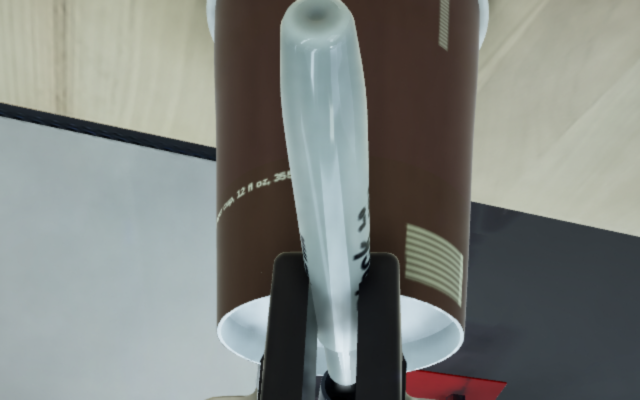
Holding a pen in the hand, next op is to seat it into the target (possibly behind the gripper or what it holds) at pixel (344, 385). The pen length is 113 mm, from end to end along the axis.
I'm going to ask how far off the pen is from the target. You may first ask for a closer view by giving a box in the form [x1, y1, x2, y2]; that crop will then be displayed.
[280, 280, 400, 400]
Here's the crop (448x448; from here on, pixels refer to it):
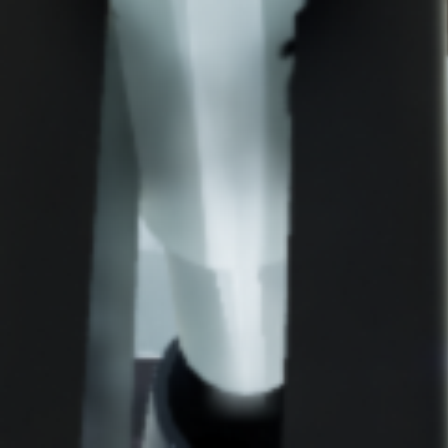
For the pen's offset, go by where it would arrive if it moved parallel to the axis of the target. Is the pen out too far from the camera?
No
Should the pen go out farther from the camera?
Yes
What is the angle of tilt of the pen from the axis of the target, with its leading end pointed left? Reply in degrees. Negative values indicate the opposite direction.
-5
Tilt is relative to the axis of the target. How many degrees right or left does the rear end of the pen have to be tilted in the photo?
5° right.
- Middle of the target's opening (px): (239, 392)
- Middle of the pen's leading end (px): (246, 325)
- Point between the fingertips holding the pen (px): (223, 17)
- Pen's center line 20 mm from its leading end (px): (237, 211)
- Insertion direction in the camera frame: [-0.04, 0.52, 0.85]
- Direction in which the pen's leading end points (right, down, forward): [0.06, 0.52, 0.85]
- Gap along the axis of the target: 19.8 mm
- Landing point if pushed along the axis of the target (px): (227, 416)
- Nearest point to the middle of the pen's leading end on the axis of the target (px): (260, 299)
